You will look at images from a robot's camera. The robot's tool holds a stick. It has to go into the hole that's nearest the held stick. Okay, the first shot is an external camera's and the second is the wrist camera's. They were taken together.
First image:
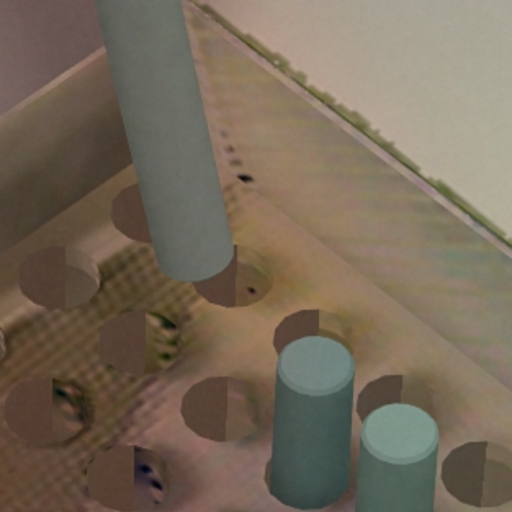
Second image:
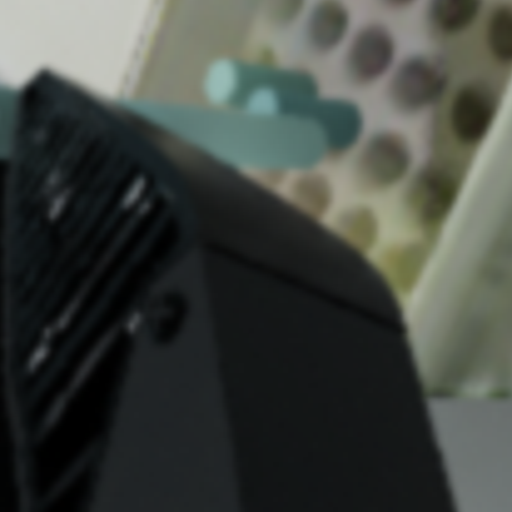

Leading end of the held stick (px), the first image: (196, 259)
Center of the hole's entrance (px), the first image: (222, 409)
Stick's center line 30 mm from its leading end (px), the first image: (144, 31)
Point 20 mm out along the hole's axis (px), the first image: (227, 285)
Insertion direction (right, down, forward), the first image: [-0.08, 0.64, 0.77]
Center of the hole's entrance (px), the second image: (390, 156)
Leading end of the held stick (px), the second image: (306, 144)
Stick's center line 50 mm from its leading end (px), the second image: (86, 128)
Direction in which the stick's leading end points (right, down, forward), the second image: [0.65, 0.01, 0.76]
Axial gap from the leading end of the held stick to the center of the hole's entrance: 22.1 mm
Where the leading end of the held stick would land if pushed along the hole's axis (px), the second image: (406, 159)
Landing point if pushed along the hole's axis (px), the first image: (192, 396)
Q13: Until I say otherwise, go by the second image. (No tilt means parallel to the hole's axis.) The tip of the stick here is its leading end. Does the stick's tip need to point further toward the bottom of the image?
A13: Yes
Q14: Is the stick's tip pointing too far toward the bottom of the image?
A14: No
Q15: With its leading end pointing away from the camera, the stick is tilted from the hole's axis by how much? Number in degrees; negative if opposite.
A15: +13.5
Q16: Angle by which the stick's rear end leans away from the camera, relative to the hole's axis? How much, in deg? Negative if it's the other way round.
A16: -13.5
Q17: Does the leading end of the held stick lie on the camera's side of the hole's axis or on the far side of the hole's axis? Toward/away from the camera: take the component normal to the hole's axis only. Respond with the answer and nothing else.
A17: Camera's side
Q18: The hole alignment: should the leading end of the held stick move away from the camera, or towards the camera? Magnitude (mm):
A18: Away, 3.6 mm
